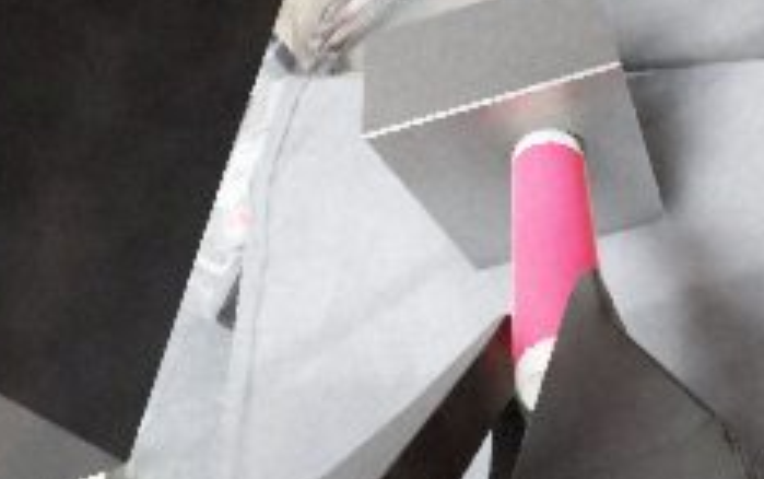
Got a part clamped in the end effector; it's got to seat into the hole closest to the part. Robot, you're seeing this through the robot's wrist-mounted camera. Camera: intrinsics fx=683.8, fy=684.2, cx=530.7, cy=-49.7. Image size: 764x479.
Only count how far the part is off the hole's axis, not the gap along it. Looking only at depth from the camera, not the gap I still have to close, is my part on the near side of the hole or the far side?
It's on the near side.

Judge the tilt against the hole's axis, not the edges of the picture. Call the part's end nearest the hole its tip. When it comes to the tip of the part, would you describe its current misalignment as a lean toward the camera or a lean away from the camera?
Away

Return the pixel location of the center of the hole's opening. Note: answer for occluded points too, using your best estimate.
(548, 154)

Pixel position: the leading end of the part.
(547, 155)

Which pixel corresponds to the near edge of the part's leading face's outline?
(543, 128)

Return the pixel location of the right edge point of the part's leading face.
(581, 150)

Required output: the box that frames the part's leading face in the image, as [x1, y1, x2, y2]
[513, 128, 581, 180]

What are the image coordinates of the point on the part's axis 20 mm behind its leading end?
(552, 219)

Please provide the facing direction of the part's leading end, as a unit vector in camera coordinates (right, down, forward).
[-0.03, -0.45, 0.89]

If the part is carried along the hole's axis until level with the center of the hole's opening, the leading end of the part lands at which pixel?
(544, 137)

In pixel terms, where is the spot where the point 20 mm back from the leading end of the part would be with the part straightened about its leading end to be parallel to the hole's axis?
(561, 233)
